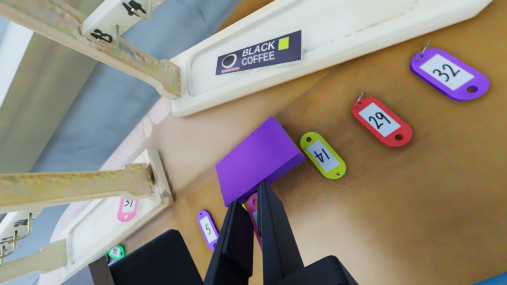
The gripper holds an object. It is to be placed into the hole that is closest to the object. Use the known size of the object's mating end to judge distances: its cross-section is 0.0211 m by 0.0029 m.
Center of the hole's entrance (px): [255, 192]
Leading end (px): [253, 194]
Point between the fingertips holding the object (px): [255, 203]
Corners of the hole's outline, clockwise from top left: [244, 198], [264, 184], [266, 185], [247, 199]
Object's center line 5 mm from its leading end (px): [255, 200]
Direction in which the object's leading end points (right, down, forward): [-0.38, -0.71, 0.60]
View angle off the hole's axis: 68°
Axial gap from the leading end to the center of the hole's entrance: 2 mm
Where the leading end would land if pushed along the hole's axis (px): [252, 192]
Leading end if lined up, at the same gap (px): [256, 193]
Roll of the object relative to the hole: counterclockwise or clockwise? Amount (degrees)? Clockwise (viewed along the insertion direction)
Counterclockwise, 5°
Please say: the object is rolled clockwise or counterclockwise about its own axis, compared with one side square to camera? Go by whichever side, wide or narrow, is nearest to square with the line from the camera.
Counterclockwise
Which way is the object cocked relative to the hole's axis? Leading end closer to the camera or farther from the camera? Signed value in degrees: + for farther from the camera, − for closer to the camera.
-1
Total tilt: 2°
